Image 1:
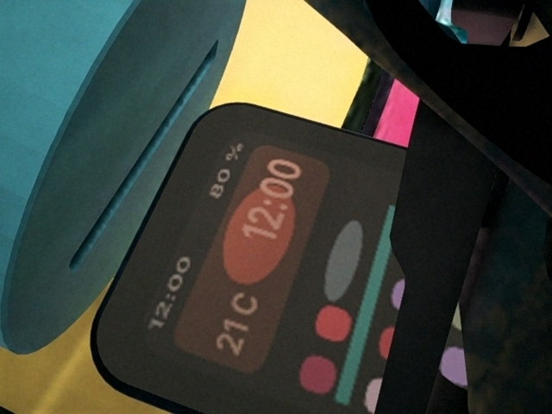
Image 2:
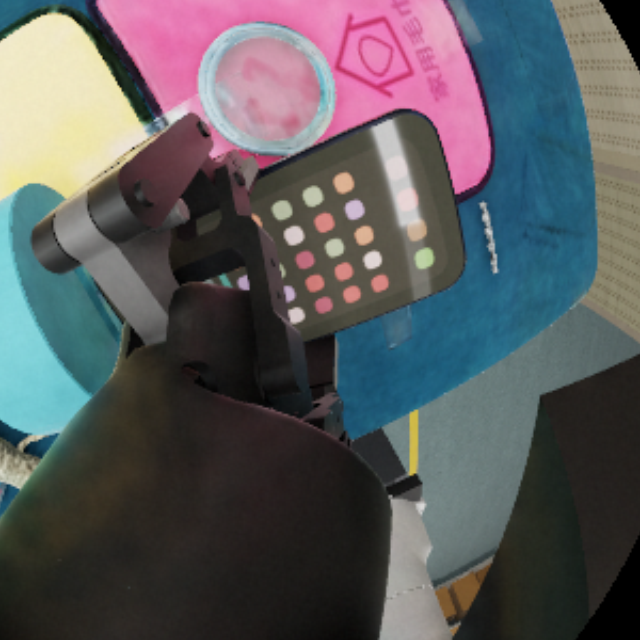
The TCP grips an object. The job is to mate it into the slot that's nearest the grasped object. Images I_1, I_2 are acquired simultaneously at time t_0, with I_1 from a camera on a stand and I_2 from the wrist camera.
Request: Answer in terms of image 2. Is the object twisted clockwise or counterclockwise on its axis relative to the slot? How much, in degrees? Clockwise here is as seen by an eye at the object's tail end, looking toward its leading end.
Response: Counterclockwise, 0.9°
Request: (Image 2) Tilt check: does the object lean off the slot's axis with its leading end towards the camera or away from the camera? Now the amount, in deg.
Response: Away, 14.6°
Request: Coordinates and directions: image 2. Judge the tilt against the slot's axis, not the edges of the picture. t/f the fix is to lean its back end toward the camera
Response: false
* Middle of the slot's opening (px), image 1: (152, 145)
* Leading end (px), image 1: (148, 218)
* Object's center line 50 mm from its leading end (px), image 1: (330, 277)
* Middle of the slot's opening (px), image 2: (90, 291)
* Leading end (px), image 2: (128, 327)
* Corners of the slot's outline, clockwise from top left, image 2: (47, 224), (54, 219), (128, 348), (126, 358)
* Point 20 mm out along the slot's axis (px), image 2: (122, 276)
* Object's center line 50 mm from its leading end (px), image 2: (211, 293)
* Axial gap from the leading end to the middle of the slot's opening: 1.20 cm
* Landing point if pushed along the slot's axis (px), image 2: (108, 335)
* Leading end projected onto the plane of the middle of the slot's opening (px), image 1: (107, 198)
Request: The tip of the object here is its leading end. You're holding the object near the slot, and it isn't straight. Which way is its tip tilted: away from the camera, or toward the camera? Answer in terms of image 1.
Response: away
